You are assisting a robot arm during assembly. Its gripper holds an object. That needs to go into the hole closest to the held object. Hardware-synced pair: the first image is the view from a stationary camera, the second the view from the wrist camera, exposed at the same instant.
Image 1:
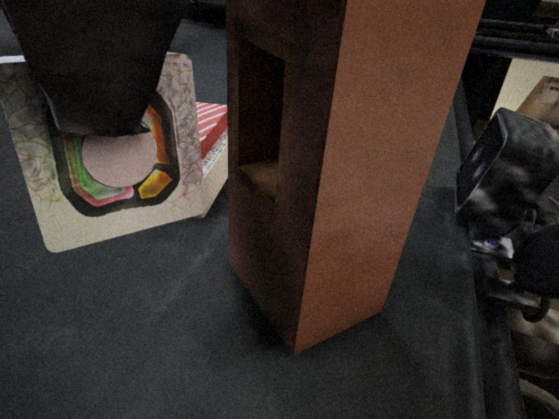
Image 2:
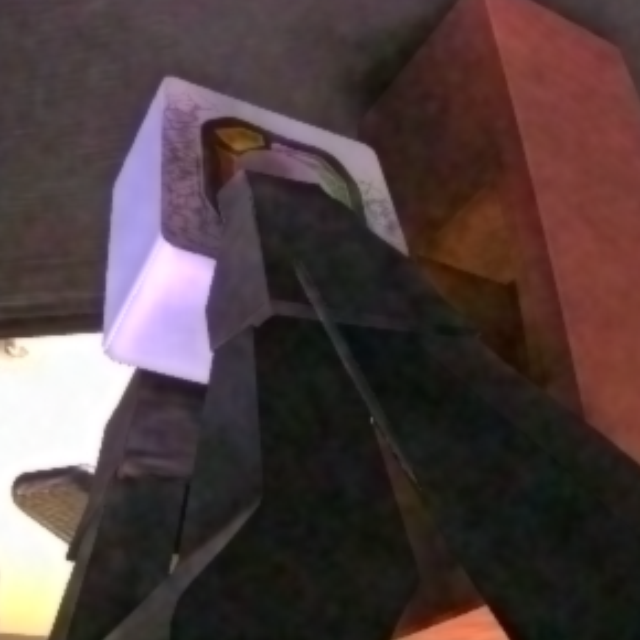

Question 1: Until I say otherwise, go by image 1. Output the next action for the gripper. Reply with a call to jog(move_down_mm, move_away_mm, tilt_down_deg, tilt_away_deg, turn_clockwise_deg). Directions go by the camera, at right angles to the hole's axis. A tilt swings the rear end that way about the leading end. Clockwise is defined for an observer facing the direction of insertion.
jog(1.4, -1.2, 1, 3, 12)

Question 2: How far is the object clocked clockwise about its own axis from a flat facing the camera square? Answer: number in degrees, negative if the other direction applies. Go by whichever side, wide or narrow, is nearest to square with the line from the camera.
14

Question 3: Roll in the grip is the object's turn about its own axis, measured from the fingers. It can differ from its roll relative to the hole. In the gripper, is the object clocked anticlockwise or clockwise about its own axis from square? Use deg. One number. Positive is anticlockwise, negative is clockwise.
6

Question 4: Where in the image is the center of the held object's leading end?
[183, 131]

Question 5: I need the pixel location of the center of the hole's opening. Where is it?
[257, 123]

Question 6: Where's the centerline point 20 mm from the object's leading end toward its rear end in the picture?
[102, 143]

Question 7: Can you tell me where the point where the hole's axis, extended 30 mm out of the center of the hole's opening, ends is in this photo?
[151, 142]

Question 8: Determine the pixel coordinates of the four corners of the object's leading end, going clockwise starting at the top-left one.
[159, 50], [191, 53], [207, 212], [177, 187]

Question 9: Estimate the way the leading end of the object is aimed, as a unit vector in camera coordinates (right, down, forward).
[0.83, -0.24, 0.49]

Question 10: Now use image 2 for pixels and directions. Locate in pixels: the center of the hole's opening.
[466, 310]

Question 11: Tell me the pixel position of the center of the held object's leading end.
[363, 273]

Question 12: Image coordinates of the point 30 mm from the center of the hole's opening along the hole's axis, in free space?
[307, 258]

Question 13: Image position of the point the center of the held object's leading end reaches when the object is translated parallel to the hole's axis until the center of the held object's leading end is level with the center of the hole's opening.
[473, 309]

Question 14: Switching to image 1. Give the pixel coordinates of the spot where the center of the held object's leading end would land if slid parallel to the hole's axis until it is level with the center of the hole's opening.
[254, 118]

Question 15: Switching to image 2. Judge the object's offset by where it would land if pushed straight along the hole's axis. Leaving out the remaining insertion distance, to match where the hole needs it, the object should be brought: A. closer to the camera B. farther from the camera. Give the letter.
B

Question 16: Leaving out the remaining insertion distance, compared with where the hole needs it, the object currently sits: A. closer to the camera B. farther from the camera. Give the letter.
A
